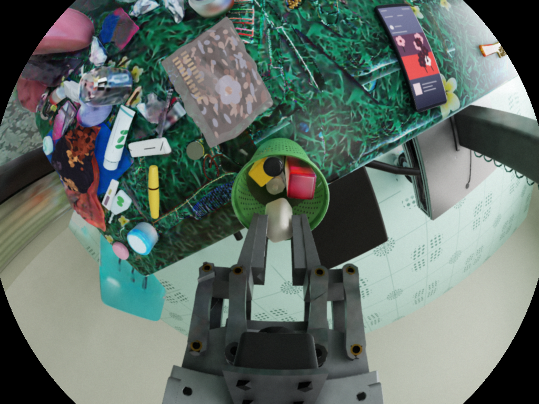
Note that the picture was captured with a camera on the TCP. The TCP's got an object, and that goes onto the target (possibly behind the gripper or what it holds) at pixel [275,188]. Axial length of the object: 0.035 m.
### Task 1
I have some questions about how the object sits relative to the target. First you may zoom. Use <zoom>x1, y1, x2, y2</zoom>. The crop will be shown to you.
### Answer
<zoom>220, 150, 320, 250</zoom>
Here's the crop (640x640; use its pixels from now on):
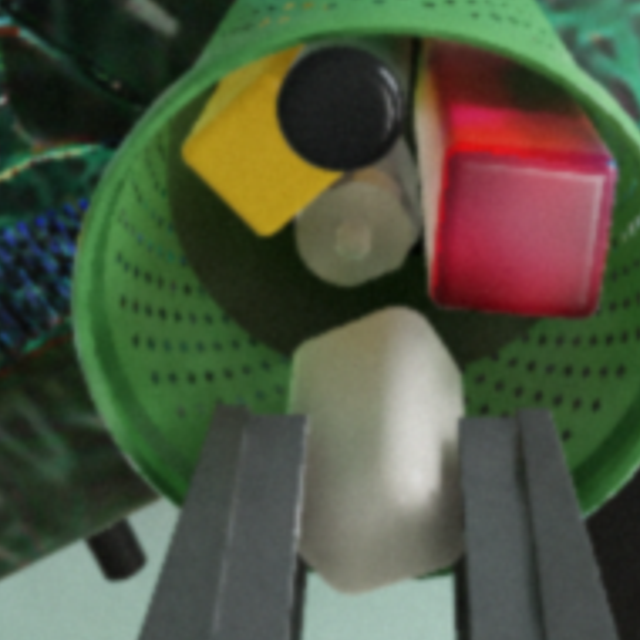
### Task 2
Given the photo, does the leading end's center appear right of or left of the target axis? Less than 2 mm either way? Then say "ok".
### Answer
Right
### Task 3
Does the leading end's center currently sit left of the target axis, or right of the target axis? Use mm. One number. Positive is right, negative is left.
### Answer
4.7
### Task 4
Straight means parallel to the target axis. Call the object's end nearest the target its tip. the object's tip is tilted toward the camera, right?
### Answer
yes
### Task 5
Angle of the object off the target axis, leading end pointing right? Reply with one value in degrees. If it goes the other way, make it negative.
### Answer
-1
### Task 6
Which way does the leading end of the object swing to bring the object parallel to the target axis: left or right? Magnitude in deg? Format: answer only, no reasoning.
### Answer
Right, 1°
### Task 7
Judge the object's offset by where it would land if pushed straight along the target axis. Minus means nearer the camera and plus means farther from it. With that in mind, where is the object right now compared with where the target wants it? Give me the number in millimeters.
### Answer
+3.8 mm
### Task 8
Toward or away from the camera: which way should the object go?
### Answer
Toward the camera
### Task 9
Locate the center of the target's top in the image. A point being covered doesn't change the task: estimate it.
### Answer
(353, 248)
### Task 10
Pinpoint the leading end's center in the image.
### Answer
(378, 371)
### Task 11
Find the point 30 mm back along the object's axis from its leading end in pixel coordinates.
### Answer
(376, 524)
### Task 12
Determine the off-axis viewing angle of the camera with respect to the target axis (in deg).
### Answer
23°
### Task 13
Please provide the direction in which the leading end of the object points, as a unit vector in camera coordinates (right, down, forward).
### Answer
[0.04, -0.64, 0.77]
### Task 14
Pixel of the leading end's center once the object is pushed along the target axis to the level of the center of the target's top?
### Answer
(379, 268)
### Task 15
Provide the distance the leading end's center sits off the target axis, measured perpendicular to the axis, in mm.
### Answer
6.0 mm
